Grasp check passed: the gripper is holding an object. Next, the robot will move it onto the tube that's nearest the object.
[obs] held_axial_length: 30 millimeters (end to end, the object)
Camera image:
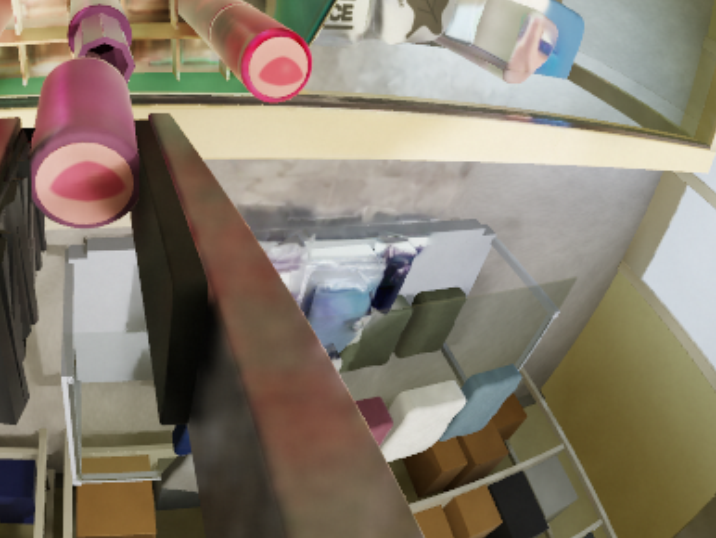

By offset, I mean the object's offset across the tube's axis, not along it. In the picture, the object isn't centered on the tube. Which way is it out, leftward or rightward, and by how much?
Leftward, 5 mm
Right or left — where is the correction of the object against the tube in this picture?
Right
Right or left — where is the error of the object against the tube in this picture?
Left
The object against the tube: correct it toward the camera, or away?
toward the camera
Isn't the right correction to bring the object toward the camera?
Yes
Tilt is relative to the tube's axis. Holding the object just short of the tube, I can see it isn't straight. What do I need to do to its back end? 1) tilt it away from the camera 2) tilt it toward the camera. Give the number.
2
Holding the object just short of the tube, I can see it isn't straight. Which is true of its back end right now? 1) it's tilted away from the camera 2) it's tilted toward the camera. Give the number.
1
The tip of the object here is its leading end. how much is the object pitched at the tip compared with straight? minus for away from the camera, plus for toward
+3.7°
